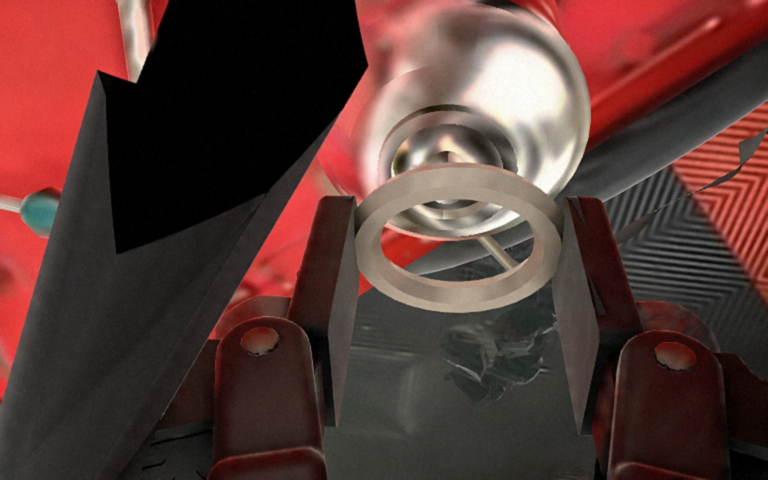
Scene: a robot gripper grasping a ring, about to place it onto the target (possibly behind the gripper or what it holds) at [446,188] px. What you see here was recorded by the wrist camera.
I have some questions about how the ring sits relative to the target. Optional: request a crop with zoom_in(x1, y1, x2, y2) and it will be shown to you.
zoom_in(310, 110, 640, 440)
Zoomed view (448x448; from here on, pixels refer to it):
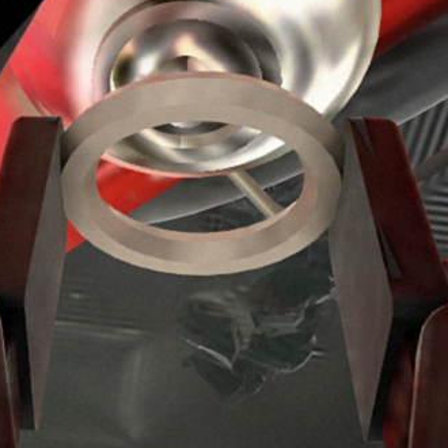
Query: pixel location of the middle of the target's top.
(185, 106)
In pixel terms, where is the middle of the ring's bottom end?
(198, 167)
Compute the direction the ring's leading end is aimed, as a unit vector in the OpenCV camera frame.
[0.06, -0.78, 0.62]
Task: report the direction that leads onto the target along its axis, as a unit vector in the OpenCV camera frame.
[0.08, -0.60, 0.80]
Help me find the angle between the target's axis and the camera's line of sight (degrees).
33
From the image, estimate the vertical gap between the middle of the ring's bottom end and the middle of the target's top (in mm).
16.4
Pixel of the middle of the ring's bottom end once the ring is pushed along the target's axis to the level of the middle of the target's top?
(198, 104)
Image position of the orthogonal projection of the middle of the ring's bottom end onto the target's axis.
(184, 169)
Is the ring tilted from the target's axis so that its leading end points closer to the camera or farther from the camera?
Closer
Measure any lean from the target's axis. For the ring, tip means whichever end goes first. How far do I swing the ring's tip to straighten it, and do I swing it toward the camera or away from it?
15°, away from the camera
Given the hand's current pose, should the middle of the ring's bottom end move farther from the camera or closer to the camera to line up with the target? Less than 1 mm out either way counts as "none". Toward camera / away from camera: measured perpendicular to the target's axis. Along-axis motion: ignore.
none
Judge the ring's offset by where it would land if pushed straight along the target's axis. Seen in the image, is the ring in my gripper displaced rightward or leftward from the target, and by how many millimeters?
Rightward, 2.0 mm
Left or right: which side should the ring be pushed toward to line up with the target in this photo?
left
